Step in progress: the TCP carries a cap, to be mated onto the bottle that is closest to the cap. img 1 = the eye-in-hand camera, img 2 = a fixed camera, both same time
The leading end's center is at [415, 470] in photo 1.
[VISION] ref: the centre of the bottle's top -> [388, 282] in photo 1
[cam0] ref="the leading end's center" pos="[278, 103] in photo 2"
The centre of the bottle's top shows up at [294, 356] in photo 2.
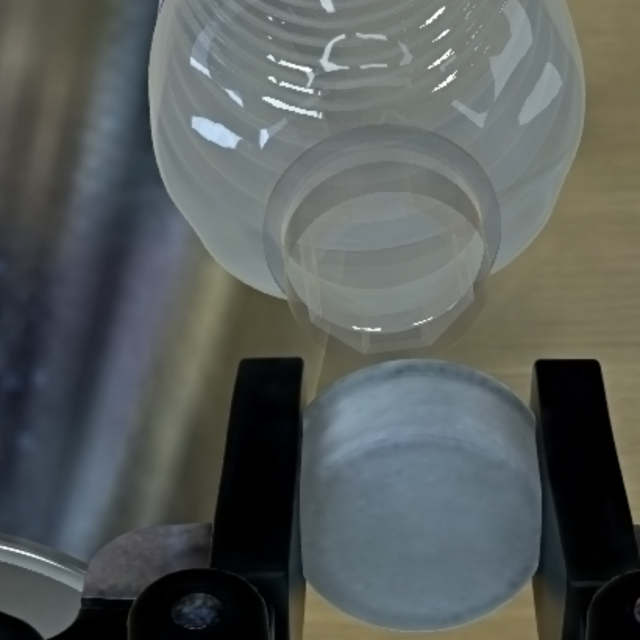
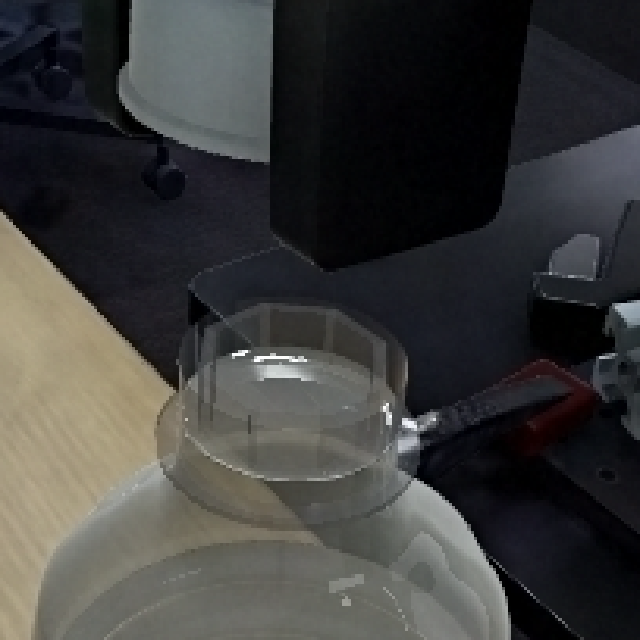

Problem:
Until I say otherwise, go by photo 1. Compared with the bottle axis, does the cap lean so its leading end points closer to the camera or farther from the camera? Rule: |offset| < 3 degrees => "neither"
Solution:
Farther
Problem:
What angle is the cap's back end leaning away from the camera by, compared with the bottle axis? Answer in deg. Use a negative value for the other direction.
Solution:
-4
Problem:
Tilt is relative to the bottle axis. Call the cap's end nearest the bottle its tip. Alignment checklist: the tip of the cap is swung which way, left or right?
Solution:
right
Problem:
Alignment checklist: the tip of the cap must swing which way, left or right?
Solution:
left
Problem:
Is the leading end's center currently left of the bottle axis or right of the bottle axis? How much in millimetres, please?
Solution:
Right, 0.3 mm
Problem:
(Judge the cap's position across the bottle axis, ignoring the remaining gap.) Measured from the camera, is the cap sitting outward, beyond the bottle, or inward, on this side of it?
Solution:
Outward
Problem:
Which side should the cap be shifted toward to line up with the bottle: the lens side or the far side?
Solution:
the lens side
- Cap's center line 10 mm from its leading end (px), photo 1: [418, 526]
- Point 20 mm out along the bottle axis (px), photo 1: [400, 379]
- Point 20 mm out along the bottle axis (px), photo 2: [305, 193]
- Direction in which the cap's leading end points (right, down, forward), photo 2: [-0.13, 0.79, 0.60]
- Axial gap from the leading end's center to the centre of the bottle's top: 30.9 mm
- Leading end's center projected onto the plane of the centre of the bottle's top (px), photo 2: [266, 372]
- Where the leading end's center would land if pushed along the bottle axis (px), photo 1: [394, 312]
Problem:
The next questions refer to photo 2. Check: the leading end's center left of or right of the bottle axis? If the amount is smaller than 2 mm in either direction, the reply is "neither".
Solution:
Left
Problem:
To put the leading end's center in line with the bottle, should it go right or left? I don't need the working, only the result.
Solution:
Right
